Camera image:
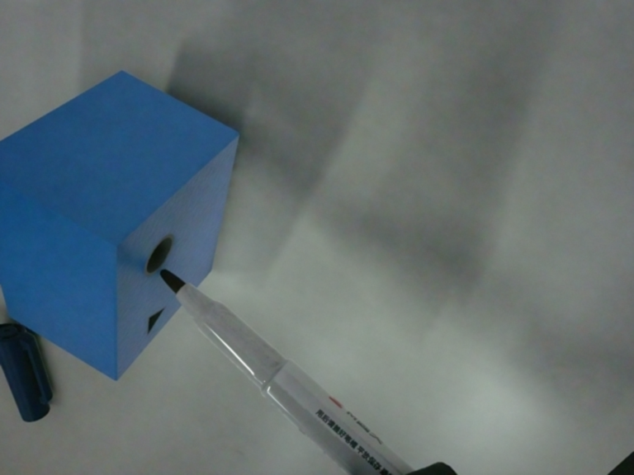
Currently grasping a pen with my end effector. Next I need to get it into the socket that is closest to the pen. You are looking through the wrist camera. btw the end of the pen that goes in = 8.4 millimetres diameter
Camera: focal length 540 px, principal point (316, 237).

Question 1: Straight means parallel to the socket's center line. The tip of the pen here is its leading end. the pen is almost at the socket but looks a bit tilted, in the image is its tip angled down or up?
its tip is angled up.
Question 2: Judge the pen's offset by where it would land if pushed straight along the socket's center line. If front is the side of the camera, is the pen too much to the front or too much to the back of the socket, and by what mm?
Too much to the back, 6 mm.
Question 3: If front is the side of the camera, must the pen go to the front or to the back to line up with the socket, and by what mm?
To the front, 6 mm.
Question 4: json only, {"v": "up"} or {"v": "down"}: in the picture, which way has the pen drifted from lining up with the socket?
{"v": "down"}
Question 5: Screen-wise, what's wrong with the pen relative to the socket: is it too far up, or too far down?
It's too far down on the screen.
